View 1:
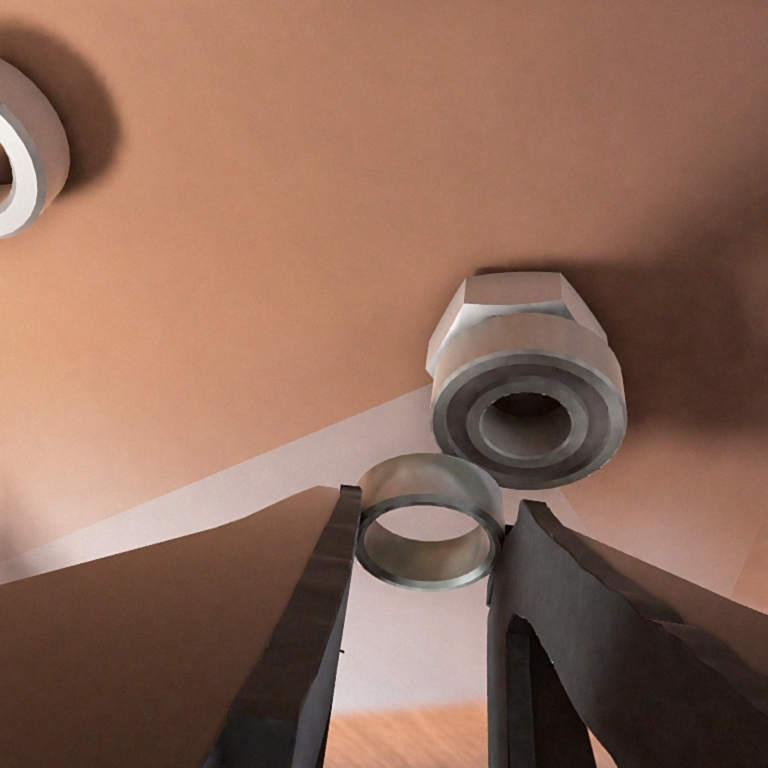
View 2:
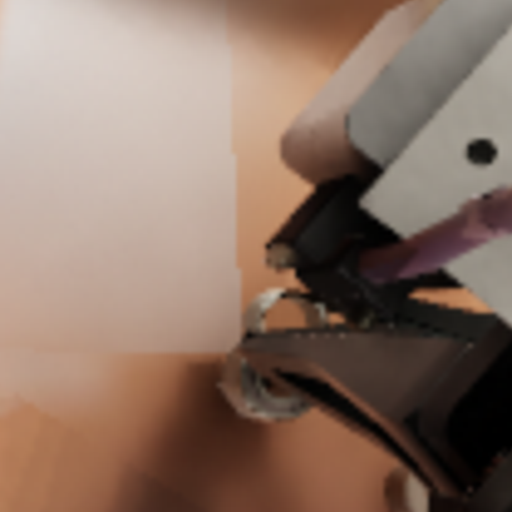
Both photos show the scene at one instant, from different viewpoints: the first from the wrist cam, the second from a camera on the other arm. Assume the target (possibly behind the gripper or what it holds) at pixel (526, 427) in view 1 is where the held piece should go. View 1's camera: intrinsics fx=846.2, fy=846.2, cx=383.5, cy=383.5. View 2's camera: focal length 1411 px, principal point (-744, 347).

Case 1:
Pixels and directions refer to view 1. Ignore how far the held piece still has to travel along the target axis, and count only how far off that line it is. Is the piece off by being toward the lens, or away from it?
Away from the lens, 10.2 mm.
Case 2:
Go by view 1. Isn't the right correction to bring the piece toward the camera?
Yes
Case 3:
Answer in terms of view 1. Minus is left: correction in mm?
10.3 mm
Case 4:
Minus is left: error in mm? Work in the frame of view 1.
-10.3 mm
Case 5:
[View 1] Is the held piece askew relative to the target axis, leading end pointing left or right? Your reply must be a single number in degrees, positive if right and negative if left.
-4
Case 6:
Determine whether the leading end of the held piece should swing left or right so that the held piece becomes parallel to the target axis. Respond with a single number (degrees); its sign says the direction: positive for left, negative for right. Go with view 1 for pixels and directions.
-4
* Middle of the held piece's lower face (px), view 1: (428, 500)
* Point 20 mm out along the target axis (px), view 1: (522, 576)
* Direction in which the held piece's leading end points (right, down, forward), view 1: [0.07, -0.67, 0.74]
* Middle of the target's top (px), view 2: (282, 379)
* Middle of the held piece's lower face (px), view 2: (276, 324)
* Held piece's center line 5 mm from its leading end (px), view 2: (288, 324)
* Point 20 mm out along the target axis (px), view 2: (338, 377)
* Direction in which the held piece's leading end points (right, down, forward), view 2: [0.08, 0.00, 1.00]
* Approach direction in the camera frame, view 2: [0.02, 0.05, 1.00]
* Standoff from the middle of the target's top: 3.0 mm
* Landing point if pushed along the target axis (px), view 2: (268, 325)
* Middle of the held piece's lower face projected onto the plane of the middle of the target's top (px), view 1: (430, 481)
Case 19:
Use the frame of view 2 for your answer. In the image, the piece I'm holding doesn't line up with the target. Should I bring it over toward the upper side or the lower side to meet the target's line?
lower
